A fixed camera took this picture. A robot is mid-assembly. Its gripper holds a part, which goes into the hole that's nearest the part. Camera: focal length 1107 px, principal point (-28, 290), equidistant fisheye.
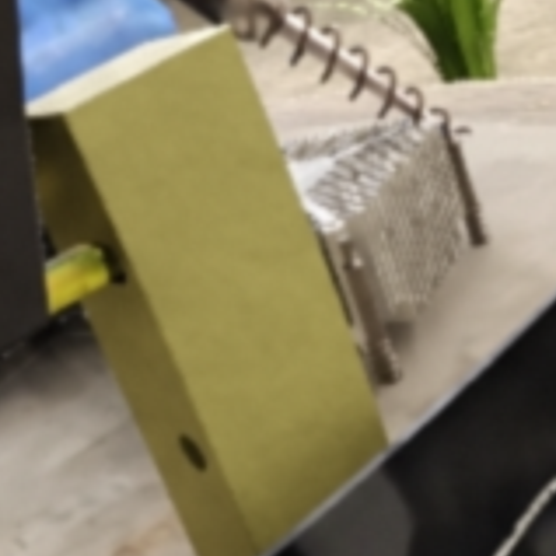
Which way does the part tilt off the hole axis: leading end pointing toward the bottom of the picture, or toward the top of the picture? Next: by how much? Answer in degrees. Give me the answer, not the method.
down, 1°
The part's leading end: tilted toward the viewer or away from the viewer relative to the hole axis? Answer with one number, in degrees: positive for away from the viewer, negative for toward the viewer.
0
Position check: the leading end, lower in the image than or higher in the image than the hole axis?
higher
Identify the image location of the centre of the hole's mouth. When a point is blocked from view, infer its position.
(109, 263)
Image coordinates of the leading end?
(98, 260)
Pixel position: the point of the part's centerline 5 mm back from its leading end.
(72, 274)
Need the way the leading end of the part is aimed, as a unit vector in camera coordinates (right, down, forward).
[0.85, -0.47, 0.25]
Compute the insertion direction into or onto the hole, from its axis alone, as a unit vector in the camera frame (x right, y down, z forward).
[0.84, -0.48, 0.26]
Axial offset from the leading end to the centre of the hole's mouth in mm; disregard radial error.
2.0 mm
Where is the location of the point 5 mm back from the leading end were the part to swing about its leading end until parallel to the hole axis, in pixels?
(73, 275)
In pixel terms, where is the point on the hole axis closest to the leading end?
(99, 269)
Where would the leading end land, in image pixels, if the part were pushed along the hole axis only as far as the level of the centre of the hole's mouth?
(108, 254)
